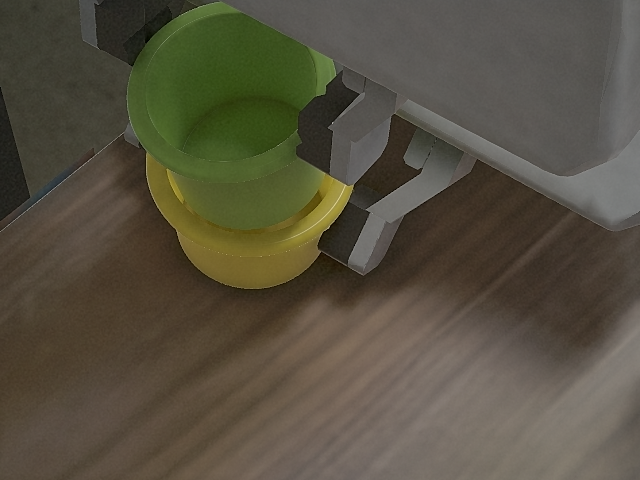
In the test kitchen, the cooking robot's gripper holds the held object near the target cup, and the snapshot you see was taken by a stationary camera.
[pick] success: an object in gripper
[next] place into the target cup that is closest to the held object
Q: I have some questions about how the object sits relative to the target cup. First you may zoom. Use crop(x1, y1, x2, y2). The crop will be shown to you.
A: crop(70, 20, 380, 330)
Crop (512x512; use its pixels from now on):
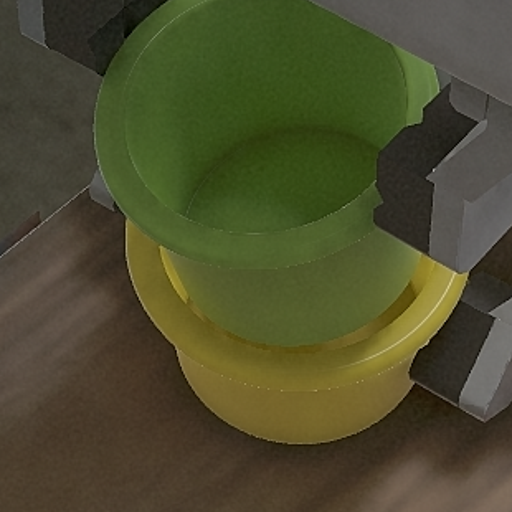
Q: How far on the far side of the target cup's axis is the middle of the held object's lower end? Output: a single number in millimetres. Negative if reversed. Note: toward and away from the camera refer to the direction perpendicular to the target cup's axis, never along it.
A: -4
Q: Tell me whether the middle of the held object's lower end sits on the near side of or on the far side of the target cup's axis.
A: Near side
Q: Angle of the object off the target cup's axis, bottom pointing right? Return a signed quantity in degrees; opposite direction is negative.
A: 6.7
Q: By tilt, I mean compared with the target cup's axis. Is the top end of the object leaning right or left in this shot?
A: Left.
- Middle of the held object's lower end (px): (299, 235)
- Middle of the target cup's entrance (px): (299, 226)
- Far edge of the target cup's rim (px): (295, 105)
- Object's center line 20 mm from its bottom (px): (281, 169)
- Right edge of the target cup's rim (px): (440, 222)
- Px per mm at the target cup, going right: 6.3
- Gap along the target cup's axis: 4 mm
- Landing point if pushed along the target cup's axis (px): (299, 249)
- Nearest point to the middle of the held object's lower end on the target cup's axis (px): (298, 212)
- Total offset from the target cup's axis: 4 mm
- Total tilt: 6.8°
